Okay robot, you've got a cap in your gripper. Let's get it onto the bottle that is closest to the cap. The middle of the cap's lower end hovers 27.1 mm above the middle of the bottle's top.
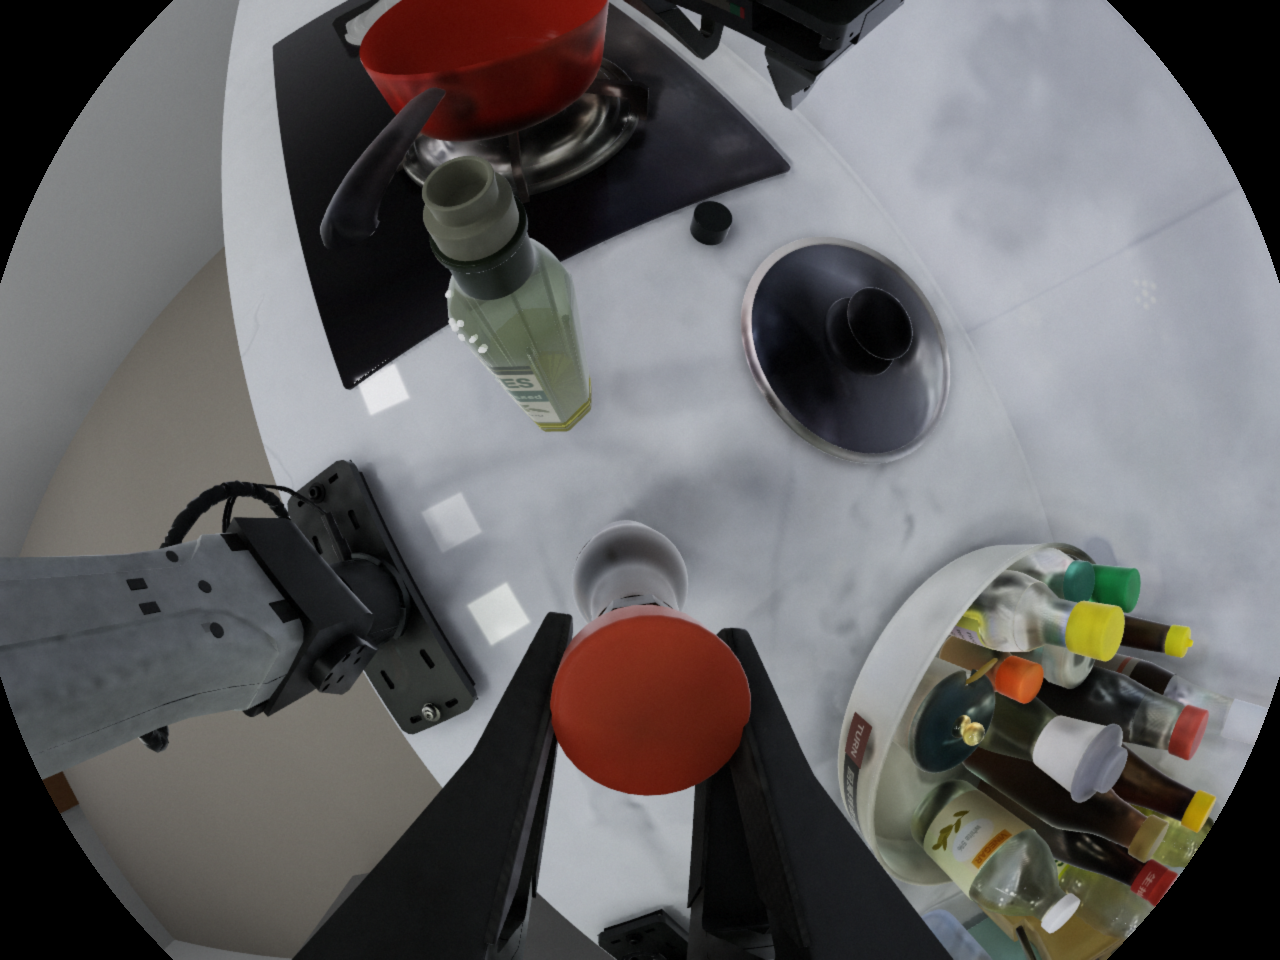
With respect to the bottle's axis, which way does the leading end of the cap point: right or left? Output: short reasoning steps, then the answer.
Leading end at [644, 686]
10 mm back along its center line: [651, 706]
If it were straight, that would be at [648, 709]
The difference has a component of 3.2 px right
At about 6.53 px/mm, that's 3.2 / 6.53 = 0.5 mm
Its tail end leans asin(0.5 / 10) = 3° that way, so its leading end points left
Answer: left

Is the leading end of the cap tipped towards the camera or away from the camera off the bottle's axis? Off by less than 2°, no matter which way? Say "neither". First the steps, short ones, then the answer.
If it were straight, the cap would be seen about 22° from end-on
It's seen about 19° from end-on
Its tail end leans 22 - 19 = 3° towards the camera, so its leading end points away from the camera
Answer: away

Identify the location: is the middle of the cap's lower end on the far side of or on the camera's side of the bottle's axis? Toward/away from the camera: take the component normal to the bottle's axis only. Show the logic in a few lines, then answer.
Leading end at [644, 686], bottle at [641, 653]
Gap along the axis ≈ 27.1 mm
Pushed straight on, it lands at [637, 643]
Its miss has a component of 10.5 px towards the camera
Scale that way ≈ 4.05 px/mm
Offset = 10.5 / 4.05 = 2.6 mm
Answer: camera's side
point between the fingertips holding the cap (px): [644, 635]
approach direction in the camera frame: [-0.05, 0.06, 1.00]
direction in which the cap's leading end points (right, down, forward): [-0.09, 0.12, 0.99]
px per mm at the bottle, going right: 4.3
